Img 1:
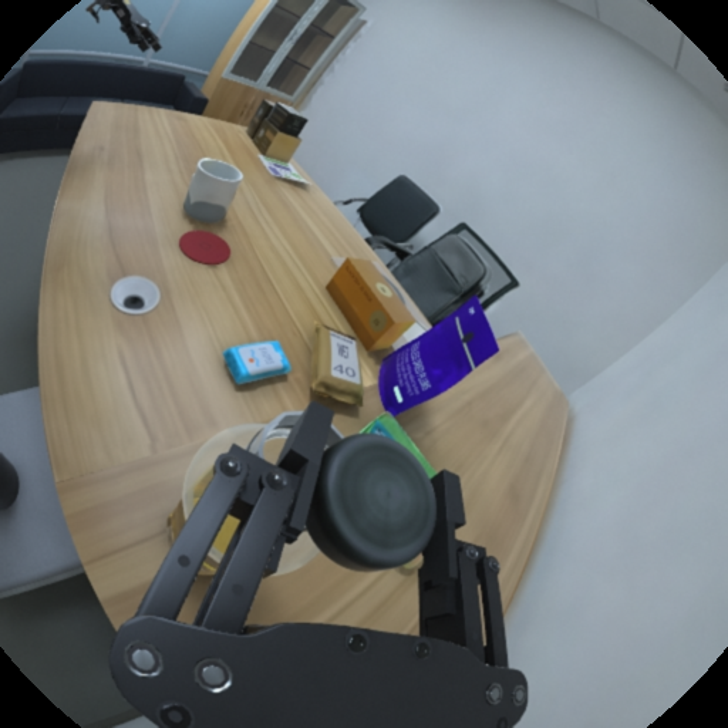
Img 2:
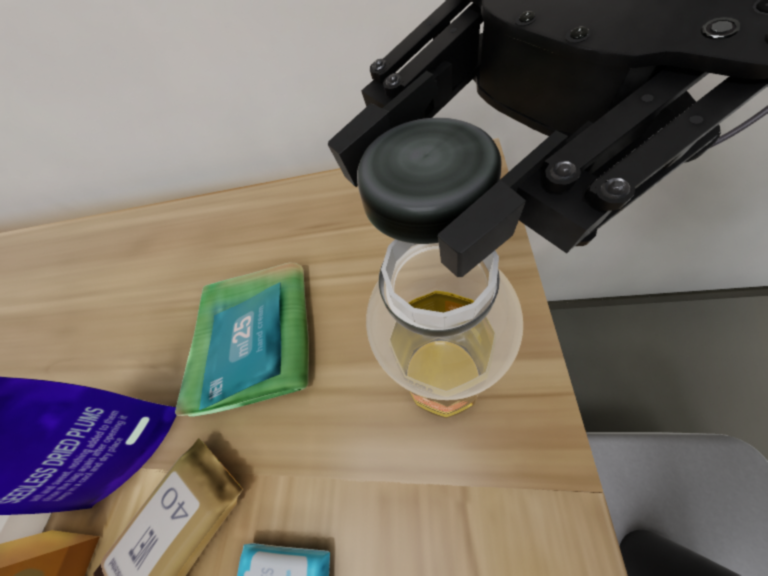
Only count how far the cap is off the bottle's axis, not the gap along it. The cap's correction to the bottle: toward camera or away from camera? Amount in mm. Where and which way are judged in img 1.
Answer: Toward camera, 1.6 mm.
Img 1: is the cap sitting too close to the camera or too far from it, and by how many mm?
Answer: too far from the camera, 1.6 mm
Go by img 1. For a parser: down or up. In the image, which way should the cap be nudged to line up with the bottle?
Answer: up
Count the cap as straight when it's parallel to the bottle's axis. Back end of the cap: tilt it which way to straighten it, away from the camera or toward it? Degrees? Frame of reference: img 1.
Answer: Away from the camera, 2°
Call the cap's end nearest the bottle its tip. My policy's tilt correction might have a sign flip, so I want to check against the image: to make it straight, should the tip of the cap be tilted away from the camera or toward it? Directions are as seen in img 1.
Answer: The tip should be tilted toward the camera.
